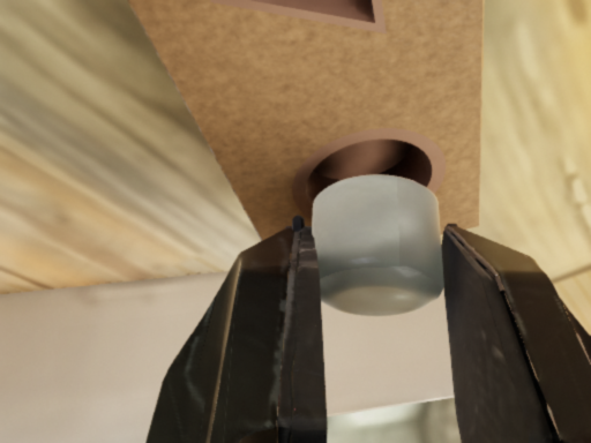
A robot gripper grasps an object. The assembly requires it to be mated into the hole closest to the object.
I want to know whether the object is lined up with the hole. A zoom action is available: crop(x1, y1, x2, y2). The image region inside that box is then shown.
crop(180, 90, 510, 420)
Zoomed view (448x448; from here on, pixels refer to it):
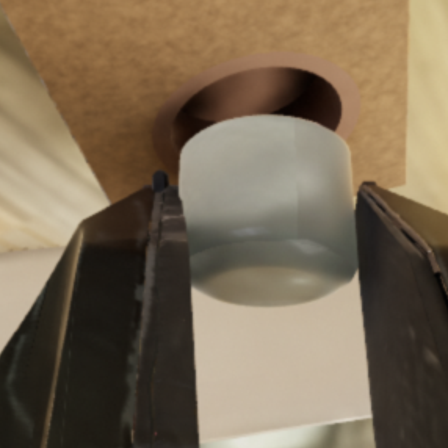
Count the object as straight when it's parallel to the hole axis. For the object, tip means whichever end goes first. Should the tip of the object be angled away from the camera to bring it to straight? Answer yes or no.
yes
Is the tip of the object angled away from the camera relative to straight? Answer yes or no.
no
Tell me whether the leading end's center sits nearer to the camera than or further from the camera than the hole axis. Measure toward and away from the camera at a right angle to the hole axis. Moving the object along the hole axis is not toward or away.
nearer
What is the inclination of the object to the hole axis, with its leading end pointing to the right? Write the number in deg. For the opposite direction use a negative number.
11
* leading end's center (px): [264, 157]
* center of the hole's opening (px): [256, 126]
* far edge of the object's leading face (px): [274, 194]
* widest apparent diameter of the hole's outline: 174 px
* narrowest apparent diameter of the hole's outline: 105 px
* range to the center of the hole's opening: 11.0 cm
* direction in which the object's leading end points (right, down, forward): [0.05, -0.89, 0.46]
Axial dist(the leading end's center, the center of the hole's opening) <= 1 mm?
no
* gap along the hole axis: 6.5 mm
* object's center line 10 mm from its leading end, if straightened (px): [279, 221]
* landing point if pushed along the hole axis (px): [254, 118]
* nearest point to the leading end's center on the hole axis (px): [265, 164]
